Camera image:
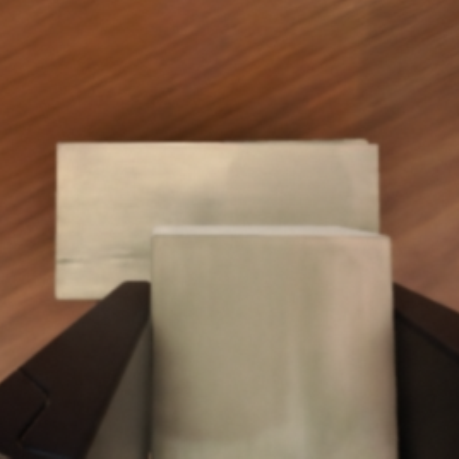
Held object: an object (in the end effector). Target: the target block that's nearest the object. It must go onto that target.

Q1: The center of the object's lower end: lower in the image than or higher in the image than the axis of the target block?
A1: lower
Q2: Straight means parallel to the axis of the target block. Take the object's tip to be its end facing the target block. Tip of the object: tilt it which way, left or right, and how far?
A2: 3° to the left
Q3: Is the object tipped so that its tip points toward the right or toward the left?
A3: Its tip points toward the right.
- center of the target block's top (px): (218, 221)
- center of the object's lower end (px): (246, 319)
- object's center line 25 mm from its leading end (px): (268, 350)
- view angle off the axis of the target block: 8°
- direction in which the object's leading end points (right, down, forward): [0.05, 0.09, 0.99]
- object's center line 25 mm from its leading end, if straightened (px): (278, 357)
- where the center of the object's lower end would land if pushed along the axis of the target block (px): (228, 298)
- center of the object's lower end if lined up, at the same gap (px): (233, 229)
